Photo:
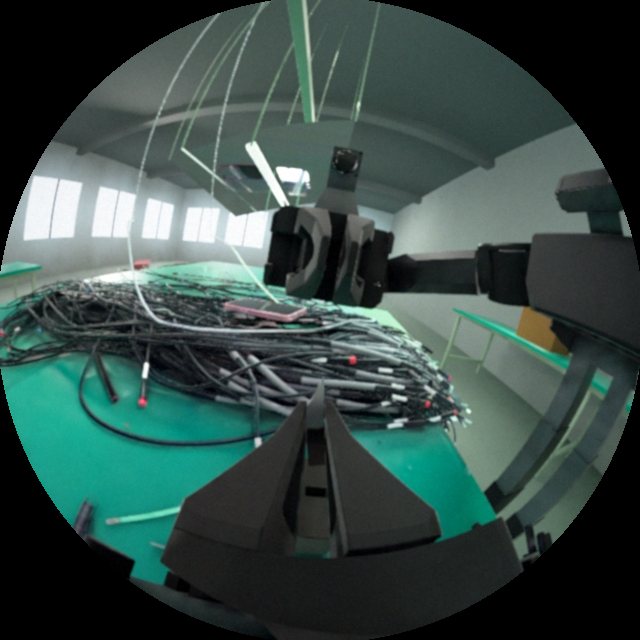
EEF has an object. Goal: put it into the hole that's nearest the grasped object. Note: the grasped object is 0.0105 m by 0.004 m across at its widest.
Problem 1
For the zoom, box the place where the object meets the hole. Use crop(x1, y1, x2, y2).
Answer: crop(250, 420, 370, 540)
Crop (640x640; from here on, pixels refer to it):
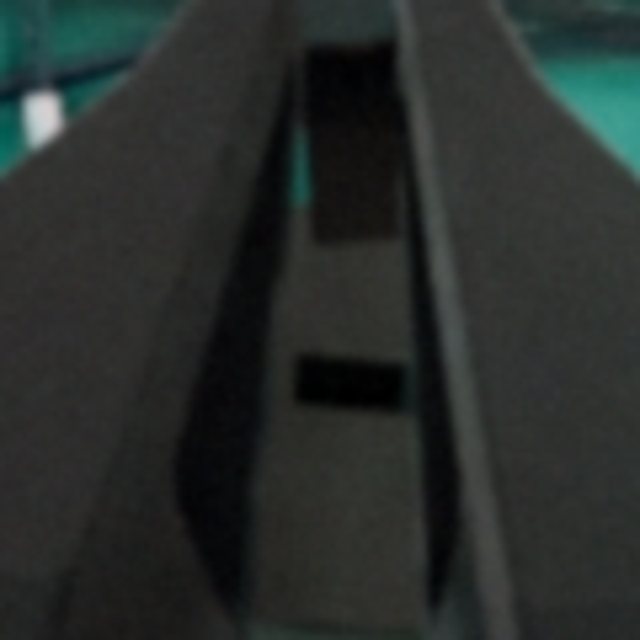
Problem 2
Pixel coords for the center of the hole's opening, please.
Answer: (354, 384)
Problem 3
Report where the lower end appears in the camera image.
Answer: (357, 234)
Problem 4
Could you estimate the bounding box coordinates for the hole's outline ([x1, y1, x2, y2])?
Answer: [292, 351, 415, 415]
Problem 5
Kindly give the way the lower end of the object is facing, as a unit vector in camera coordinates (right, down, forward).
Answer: [0.00, 0.95, 0.32]
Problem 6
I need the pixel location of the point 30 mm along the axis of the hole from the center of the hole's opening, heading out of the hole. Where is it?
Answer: (406, 247)
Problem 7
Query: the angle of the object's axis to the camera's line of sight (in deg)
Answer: 34°
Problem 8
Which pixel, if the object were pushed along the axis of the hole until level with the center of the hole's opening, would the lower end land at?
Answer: (324, 337)
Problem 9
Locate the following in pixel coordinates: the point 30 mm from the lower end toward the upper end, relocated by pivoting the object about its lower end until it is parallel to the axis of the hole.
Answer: (413, 51)
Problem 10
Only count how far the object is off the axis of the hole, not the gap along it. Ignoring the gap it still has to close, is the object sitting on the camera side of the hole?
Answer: No
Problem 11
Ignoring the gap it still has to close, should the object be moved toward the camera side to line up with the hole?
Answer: Yes
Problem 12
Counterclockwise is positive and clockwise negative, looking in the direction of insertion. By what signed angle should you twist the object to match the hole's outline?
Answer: -7°
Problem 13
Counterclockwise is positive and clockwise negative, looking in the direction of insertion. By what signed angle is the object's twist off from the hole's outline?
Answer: +7°
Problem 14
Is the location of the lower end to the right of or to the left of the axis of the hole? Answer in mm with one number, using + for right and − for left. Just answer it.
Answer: -5.4
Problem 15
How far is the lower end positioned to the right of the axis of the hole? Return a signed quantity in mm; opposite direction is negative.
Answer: -5.4
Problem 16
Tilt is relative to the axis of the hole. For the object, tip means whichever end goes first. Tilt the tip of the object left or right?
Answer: Left
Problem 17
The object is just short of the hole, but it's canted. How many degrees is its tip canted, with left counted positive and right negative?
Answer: -10°
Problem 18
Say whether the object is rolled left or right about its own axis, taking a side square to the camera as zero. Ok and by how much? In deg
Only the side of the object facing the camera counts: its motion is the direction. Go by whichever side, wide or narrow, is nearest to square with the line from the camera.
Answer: right, 5°
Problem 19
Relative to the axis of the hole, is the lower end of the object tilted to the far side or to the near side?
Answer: far side
